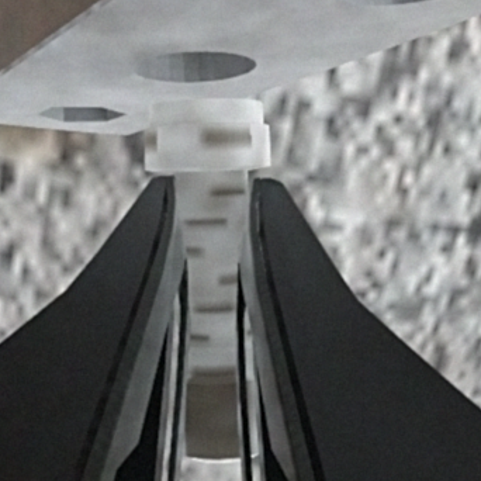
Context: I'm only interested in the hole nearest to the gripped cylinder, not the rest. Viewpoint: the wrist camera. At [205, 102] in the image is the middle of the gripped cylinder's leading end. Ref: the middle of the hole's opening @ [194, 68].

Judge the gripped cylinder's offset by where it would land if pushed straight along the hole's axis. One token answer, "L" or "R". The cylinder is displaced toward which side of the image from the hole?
R
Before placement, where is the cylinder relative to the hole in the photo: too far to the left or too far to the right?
It's too far to the right.
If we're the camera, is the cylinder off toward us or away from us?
toward us
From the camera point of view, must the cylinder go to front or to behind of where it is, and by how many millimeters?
To behind, 7 mm
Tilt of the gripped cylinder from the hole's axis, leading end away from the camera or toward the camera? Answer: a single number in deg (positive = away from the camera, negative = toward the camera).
-4
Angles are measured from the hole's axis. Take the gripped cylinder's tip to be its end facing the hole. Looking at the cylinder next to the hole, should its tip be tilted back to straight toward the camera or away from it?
Its tip should be tilted back away from the camera.
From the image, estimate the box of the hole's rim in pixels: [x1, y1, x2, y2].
[132, 51, 257, 82]
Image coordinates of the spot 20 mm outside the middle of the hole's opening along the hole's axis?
[199, 191]
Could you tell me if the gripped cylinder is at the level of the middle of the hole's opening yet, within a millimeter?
no
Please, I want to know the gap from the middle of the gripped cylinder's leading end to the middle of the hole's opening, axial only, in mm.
7 mm
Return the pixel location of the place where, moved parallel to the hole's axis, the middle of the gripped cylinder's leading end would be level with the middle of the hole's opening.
[203, 57]
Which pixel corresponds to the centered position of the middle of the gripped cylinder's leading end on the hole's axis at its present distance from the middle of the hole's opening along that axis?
[196, 111]
